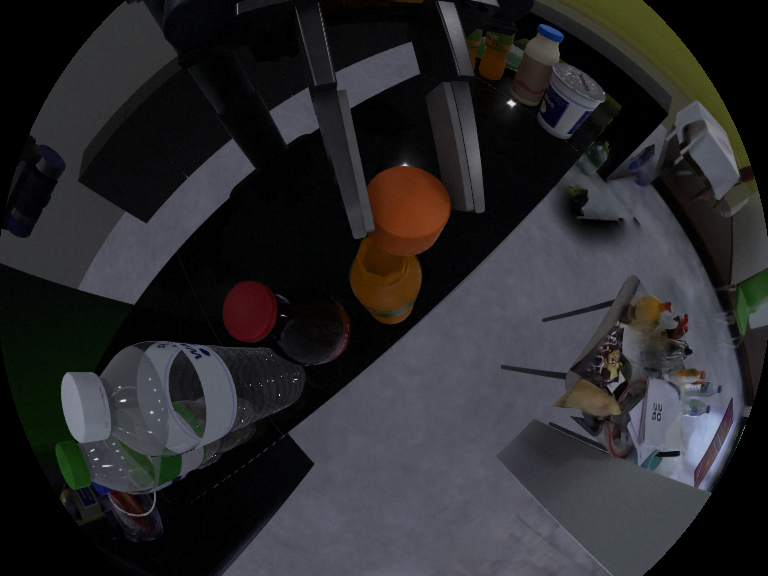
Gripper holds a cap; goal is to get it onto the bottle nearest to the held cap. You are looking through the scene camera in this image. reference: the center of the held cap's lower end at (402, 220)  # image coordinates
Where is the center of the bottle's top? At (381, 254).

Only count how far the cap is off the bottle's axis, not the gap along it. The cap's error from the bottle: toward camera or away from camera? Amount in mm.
Away from camera, 4 mm.
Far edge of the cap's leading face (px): (399, 188)
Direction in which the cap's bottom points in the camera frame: [-0.06, 0.22, 0.97]
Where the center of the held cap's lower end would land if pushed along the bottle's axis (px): (402, 245)
